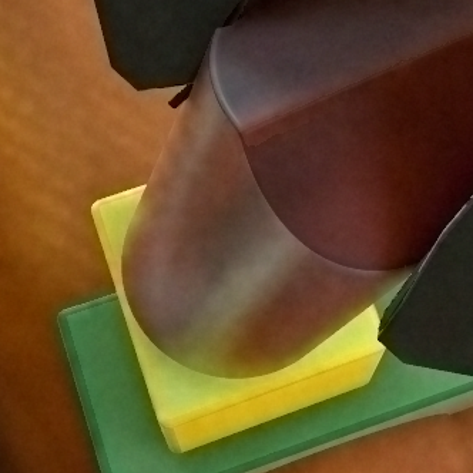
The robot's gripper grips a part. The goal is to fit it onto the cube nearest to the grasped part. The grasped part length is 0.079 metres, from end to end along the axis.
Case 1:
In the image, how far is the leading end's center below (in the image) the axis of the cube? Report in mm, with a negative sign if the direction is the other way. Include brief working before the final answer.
Leading end at [236, 265], cube at [239, 274]
Gap along the axis ≈ 5.8 mm
Pushed straight on, it lands at [236, 275]
Its miss has a component of 1.6 px toward the bottom of the picture
Scale that way ≈ 8.0 px/mm
Offset = 1.6 / 8.0 = 0.2 mm
Answer: 0.2
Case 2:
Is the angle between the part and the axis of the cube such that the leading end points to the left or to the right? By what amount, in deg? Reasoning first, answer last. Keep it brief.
Leading end at [236, 265]
50 mm back along its center line: [322, 156]
If it were straight, that would be at [233, 148]
The difference has a component of 89.8 px to the right
At about 11.03 px/mm, that's 89.8 / 11.03 = 8.1 mm
Its top leans asin(8.1 / 50) = 9° that way, so its leading end points to the left
Answer: left, 9°
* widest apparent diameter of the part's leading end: 227 px
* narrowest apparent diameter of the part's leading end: 222 px
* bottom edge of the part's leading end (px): [229, 379]
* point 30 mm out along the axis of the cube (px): [238, 215]
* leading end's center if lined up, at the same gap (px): [239, 264]
